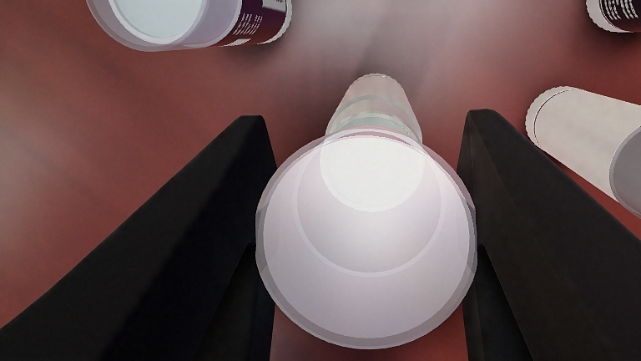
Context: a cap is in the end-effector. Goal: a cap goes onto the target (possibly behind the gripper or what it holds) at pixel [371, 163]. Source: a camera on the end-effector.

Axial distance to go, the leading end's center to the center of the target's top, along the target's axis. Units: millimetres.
Can't tell exactly when looking along the axis: roughly 20 to 31 mm. A look from the side would help.
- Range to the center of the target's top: 10.2 cm
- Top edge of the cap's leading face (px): (370, 124)
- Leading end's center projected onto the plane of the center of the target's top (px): (370, 161)
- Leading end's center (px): (367, 203)
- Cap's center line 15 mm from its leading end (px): (365, 224)

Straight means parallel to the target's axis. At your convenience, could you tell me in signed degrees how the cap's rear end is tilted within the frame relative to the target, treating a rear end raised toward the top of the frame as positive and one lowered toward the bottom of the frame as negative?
+9°

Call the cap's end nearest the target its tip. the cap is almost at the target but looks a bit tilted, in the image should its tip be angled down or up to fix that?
its tip should be angled up.
